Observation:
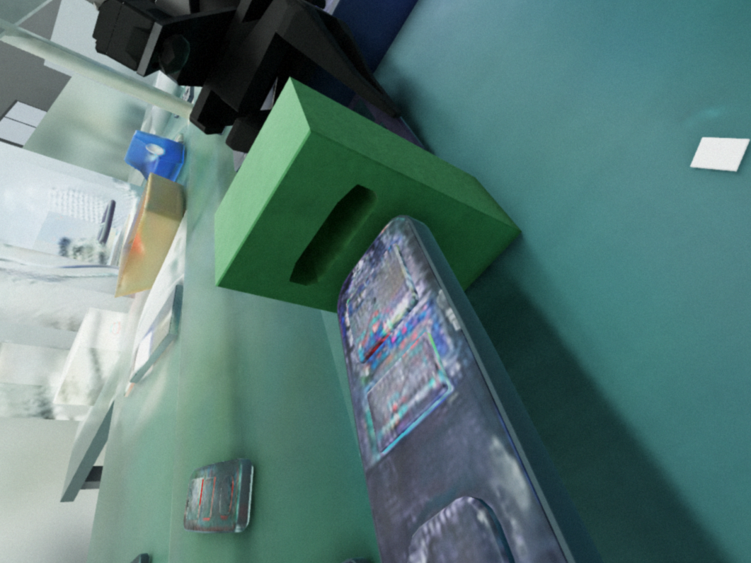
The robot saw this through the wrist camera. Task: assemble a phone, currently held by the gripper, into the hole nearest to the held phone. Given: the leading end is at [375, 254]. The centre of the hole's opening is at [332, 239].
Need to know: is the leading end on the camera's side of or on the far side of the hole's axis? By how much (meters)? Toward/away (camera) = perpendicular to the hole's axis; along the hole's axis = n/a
0.007 m to the far side
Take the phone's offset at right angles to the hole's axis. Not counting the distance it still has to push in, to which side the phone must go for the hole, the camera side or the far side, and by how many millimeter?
To the camera side, 7 mm.
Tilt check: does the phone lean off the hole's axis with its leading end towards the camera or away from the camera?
away
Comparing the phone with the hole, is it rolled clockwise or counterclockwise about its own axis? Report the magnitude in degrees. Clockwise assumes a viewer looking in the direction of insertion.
1 deg counterclockwise
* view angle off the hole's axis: 42 deg
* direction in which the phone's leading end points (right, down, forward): [-0.18, -0.58, 0.79]
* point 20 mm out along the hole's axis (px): [344, 278]
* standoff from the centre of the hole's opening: 0.008 m
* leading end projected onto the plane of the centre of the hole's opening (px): [369, 240]
